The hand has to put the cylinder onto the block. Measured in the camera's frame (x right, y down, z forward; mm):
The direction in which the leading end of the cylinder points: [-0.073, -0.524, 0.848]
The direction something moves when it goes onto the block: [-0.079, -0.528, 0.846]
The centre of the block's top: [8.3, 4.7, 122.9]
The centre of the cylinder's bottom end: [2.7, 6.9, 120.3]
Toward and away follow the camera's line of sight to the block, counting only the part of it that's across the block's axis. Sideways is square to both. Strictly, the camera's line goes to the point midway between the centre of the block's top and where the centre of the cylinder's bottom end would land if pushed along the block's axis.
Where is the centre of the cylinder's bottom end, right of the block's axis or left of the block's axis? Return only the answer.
left
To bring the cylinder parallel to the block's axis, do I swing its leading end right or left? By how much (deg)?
left, 0.3°
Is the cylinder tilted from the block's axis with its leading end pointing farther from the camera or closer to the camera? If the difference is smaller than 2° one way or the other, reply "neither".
neither
